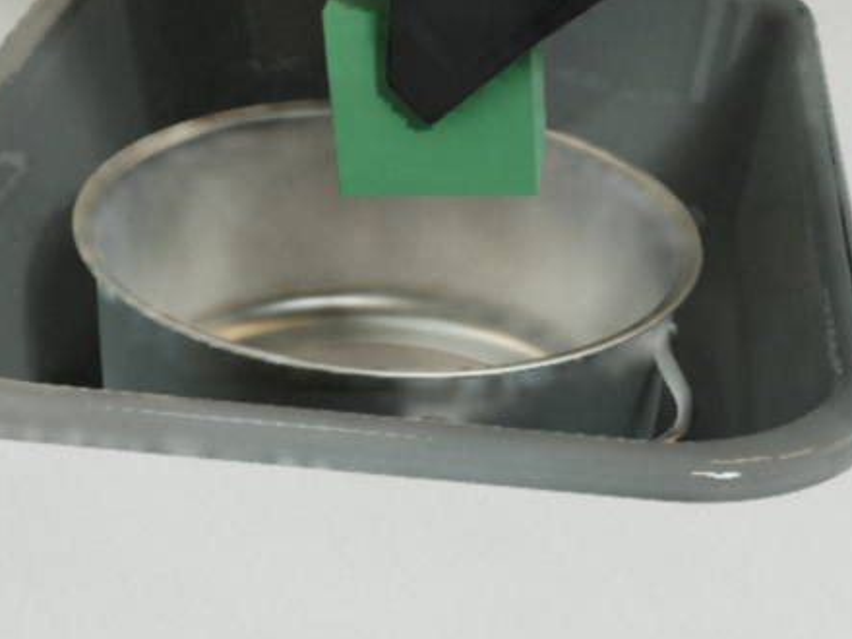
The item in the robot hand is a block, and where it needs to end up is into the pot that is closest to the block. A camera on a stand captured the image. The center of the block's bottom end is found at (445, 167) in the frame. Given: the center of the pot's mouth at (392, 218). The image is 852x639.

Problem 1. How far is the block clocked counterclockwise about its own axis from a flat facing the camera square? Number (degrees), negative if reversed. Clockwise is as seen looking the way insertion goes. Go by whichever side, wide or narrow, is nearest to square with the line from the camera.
-8
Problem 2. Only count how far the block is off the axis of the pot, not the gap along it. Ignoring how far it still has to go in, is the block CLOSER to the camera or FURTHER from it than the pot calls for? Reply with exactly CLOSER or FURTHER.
FURTHER
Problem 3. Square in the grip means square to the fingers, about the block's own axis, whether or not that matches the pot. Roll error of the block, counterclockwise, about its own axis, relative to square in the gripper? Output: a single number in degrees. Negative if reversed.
-1
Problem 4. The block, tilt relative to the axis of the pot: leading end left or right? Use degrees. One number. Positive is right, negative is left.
+7
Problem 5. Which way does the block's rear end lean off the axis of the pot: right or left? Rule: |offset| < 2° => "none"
Left
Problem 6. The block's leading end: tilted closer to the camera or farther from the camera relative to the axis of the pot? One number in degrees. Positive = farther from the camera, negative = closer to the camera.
+1
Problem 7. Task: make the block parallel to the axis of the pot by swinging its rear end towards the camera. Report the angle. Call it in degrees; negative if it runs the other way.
-1
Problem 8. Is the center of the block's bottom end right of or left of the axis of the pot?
Right
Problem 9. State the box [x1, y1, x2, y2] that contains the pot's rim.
[89, 102, 687, 365]
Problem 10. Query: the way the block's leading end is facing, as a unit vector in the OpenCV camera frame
[0.04, 0.83, 0.55]
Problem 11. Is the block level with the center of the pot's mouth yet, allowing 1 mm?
No
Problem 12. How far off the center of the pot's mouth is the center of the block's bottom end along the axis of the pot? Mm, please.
6.8 mm
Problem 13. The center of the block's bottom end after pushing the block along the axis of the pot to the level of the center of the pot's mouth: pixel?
(443, 199)
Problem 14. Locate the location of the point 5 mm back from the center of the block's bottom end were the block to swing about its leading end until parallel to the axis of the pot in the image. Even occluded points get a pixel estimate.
(447, 144)
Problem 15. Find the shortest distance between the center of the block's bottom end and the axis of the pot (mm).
14.4
